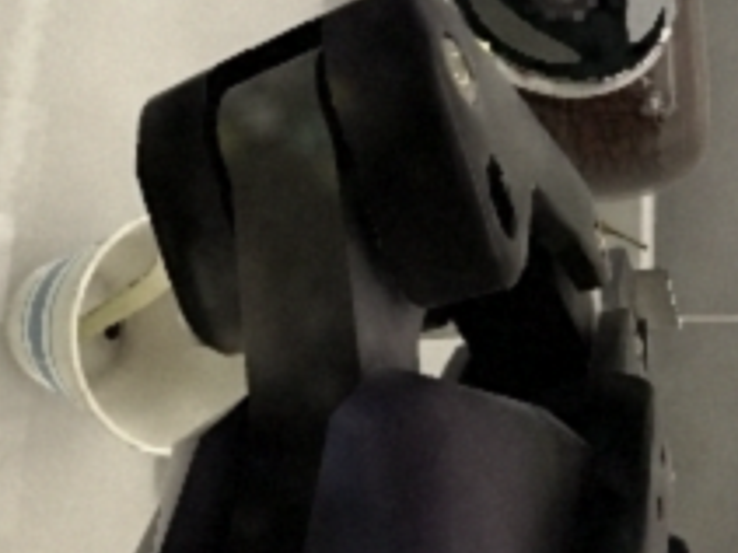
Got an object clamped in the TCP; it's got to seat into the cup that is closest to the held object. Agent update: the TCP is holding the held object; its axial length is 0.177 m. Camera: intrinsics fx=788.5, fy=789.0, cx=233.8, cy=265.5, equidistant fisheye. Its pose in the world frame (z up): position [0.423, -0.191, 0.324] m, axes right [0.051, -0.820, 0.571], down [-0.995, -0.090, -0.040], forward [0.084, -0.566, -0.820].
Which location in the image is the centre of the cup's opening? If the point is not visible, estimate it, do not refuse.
(185, 333)
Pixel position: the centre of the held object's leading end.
(185, 330)
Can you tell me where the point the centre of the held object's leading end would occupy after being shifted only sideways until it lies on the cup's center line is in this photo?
(187, 333)
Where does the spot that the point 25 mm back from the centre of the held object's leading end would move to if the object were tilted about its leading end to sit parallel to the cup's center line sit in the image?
(225, 332)
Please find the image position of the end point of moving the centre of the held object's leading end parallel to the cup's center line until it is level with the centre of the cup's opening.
(183, 330)
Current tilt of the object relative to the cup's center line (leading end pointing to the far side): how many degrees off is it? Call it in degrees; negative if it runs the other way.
1
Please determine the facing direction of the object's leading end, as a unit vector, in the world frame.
[-0.06, -0.01, -1.00]
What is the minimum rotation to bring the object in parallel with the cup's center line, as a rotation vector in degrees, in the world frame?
[1, -3, 0]
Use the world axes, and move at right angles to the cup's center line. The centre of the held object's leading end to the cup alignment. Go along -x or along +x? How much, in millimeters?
0.9 mm -x
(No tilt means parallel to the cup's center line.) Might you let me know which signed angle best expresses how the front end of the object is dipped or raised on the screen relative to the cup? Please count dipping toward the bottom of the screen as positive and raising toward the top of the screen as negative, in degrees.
+3°
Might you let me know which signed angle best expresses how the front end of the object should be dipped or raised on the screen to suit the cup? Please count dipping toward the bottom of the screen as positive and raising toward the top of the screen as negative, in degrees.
-3°
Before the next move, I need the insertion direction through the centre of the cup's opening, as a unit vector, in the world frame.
[0.00, 0.00, -1.00]
